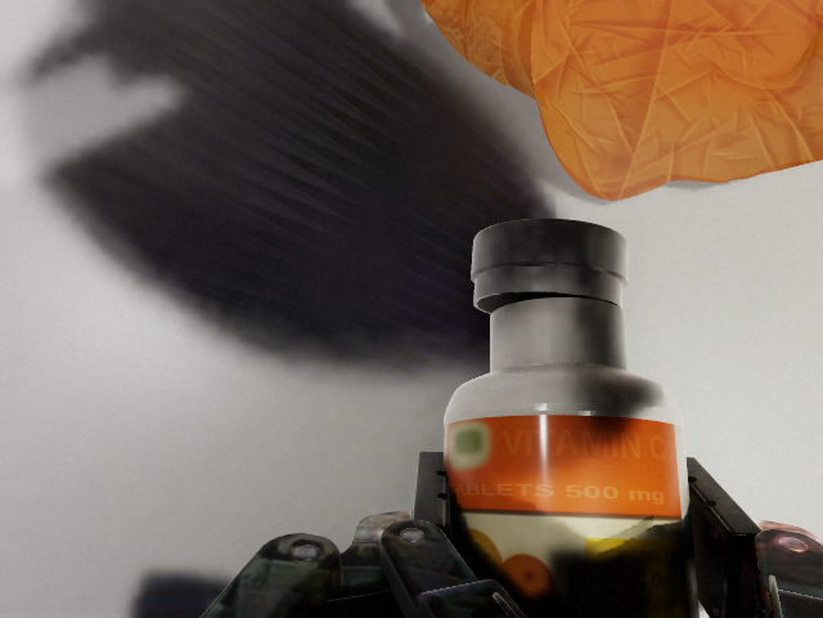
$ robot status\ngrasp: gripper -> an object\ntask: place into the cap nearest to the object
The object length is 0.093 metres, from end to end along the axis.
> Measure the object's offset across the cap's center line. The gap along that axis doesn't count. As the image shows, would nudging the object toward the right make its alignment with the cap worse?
Yes
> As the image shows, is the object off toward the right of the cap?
Yes
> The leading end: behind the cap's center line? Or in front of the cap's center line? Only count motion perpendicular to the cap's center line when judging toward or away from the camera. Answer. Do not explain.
In front
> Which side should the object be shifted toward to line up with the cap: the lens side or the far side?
the far side
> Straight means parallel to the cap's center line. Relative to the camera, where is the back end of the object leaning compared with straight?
Toward the camera
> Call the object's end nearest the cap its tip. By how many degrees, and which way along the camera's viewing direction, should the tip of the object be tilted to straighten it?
5° toward the camera
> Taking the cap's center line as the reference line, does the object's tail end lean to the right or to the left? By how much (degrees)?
4 degrees right
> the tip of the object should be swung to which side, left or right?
right
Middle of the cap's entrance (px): [545, 308]
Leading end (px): [556, 317]
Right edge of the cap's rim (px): [618, 311]
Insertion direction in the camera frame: [0.09, -0.98, 0.19]
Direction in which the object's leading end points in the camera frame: [0.04, -0.96, 0.29]
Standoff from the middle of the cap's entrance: 2.9 mm
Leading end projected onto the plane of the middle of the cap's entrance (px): [556, 306]
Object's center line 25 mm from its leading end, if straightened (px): [551, 418]
